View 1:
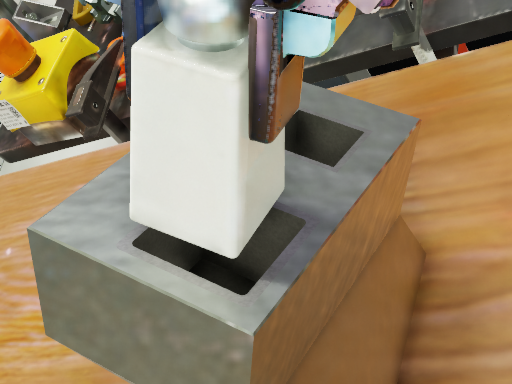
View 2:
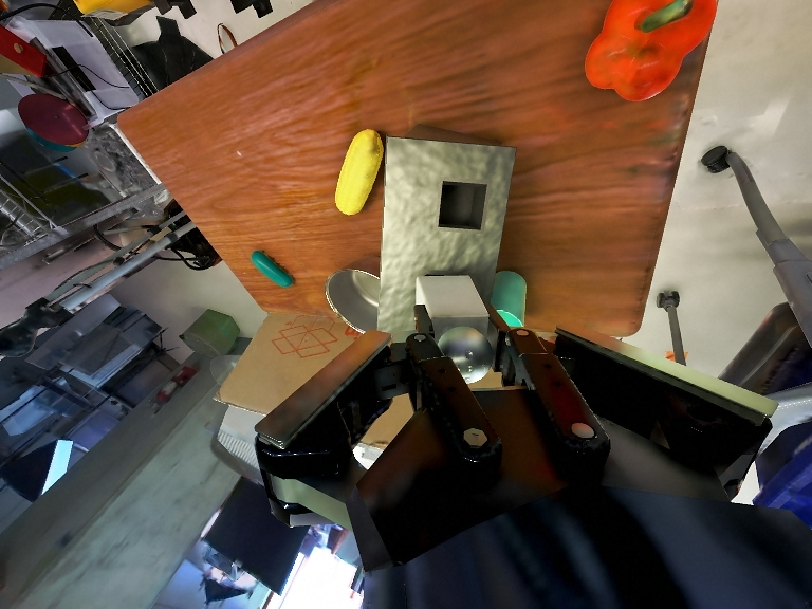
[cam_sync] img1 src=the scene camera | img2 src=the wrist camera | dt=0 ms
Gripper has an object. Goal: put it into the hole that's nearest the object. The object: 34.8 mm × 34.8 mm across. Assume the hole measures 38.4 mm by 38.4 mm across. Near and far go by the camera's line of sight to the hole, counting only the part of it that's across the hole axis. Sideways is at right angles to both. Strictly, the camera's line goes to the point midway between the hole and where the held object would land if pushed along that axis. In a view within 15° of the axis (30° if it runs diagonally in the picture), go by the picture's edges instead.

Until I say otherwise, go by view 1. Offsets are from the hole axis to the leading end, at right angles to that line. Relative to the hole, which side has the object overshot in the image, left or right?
Left

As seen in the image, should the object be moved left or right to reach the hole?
Right

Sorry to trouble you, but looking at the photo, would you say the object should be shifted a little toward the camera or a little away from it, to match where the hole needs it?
toward

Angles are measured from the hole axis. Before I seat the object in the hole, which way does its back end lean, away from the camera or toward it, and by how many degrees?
Toward the camera, by 4 degrees.

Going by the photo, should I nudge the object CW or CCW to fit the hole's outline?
Nudge it 5° CW.

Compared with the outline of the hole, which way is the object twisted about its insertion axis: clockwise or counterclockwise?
It's twisted counterclockwise.

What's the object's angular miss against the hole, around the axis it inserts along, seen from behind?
5 degrees counterclockwise
